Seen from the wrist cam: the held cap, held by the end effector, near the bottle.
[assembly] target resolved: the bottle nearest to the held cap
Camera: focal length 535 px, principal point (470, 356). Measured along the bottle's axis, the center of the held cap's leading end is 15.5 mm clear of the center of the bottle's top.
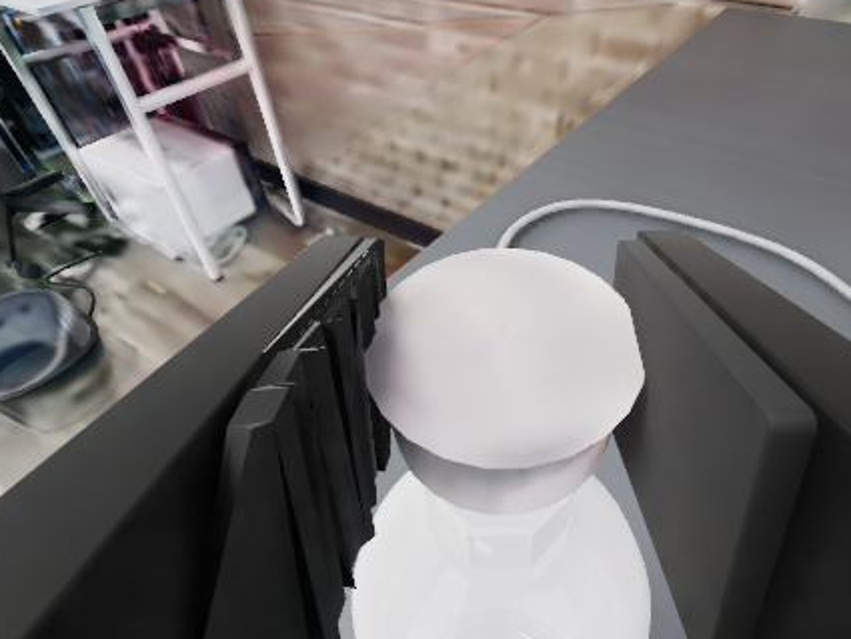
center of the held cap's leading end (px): (500, 412)
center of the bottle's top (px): (498, 465)
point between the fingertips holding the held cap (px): (499, 328)
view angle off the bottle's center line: 31°
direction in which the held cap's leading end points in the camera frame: [0.03, 0.62, 0.79]
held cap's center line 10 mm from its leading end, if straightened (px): (500, 367)
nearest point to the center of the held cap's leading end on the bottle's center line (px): (497, 410)
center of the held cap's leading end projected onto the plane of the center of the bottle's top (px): (500, 467)

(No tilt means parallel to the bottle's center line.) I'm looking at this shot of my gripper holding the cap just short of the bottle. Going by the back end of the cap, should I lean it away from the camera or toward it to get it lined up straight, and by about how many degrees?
Away from the camera, 4°
